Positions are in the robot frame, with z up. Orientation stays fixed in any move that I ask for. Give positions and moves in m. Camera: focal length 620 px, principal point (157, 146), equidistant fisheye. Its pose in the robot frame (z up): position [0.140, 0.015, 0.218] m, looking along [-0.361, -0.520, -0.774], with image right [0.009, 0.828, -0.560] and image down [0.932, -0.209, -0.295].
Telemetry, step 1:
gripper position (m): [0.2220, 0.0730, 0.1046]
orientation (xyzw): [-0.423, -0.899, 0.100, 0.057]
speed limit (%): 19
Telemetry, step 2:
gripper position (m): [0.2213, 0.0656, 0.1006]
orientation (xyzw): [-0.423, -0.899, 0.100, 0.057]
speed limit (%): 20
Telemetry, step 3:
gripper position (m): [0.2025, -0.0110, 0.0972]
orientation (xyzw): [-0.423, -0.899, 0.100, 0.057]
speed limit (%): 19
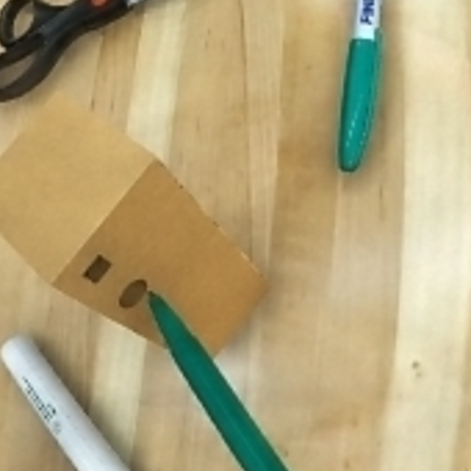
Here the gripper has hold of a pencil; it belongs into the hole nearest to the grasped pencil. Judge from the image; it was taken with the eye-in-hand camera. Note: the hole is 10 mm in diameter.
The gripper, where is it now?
[0.2025, -0.0110, 0.0972]
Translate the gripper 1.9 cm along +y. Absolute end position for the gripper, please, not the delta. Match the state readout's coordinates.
[0.2025, 0.0080, 0.0972]
